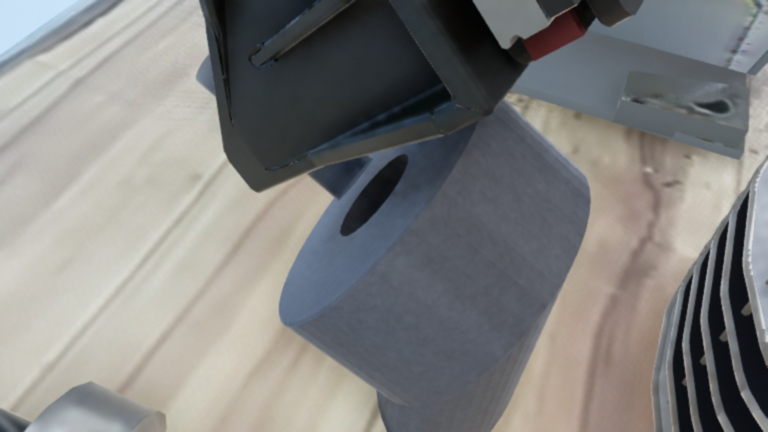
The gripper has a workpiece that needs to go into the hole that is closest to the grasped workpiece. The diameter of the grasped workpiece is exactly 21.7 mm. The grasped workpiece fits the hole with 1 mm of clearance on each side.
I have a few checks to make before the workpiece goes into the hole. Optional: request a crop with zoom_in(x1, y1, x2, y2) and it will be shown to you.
zoom_in(300, 120, 450, 270)
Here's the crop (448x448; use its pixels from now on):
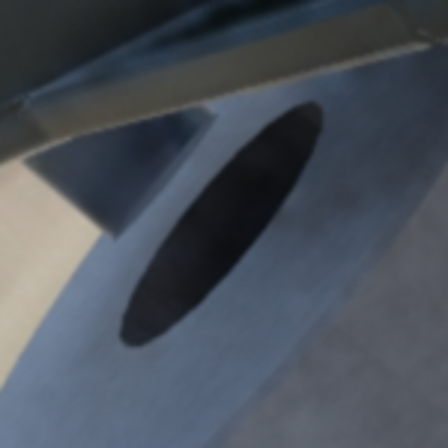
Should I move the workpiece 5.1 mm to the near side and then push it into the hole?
Not yet. Swing the workpiece's back end 16° to the near side, pivoting on its leading end. Then make that move, and push it straight in.
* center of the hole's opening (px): [219, 223]
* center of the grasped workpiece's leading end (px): [165, 177]
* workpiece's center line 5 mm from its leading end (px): [116, 136]
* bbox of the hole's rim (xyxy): [119, 101, 323, 347]
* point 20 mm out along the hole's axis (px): [14, 57]
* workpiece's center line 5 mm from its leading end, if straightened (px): [116, 137]
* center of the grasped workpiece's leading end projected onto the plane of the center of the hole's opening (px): [208, 212]
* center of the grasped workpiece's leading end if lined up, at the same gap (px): [175, 187]
